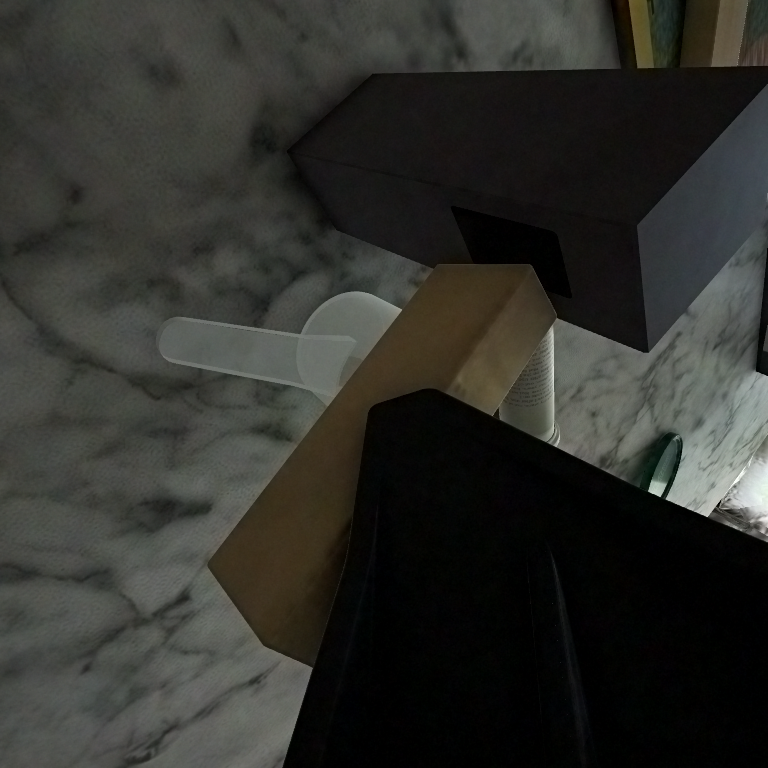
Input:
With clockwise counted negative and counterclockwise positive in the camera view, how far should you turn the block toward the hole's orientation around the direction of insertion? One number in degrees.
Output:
-10°
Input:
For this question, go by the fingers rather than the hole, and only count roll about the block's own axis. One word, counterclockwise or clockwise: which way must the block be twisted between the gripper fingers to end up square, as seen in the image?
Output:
clockwise
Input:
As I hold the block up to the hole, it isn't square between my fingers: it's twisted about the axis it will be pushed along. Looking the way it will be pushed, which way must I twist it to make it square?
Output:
Clockwise
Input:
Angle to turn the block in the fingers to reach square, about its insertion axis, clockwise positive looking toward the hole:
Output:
+8°
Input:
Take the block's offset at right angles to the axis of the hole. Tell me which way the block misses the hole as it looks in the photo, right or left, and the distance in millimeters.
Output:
Right, 3 millimeters
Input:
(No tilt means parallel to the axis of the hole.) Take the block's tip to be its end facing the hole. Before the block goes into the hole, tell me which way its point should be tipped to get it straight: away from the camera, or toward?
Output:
Toward
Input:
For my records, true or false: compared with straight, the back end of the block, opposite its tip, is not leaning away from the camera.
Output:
True
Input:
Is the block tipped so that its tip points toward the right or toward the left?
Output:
Its tip points toward the left.
